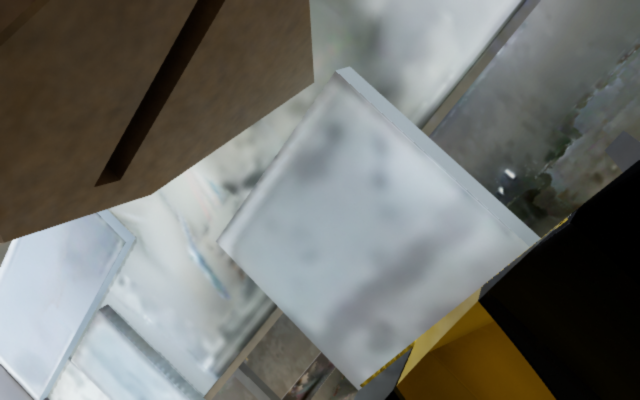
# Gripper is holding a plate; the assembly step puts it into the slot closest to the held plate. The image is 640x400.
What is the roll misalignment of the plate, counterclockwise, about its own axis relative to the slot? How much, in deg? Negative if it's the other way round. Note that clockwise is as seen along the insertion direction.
10
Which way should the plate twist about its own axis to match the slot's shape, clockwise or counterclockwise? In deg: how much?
10° clockwise
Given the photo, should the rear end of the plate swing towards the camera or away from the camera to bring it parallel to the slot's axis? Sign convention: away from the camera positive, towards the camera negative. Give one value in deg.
1
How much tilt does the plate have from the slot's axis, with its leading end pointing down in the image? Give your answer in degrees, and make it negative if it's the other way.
-1
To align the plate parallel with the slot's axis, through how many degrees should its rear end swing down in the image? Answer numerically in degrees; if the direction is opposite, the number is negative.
-1
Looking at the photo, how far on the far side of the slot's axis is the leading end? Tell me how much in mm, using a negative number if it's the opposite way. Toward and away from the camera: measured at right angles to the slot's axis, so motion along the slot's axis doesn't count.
3.5
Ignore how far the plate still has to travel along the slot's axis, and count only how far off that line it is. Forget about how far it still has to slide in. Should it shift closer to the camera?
Yes
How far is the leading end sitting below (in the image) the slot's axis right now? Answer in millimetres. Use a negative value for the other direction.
-4.4
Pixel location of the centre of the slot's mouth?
(160, 91)
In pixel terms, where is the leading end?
(272, 162)
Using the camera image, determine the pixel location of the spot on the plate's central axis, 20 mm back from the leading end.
(361, 248)
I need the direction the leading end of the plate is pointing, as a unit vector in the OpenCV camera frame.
[-0.71, -0.69, 0.14]
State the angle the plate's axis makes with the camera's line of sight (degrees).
75
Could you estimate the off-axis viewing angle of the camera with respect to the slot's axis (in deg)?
62
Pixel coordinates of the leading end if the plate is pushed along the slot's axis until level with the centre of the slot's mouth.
(186, 79)
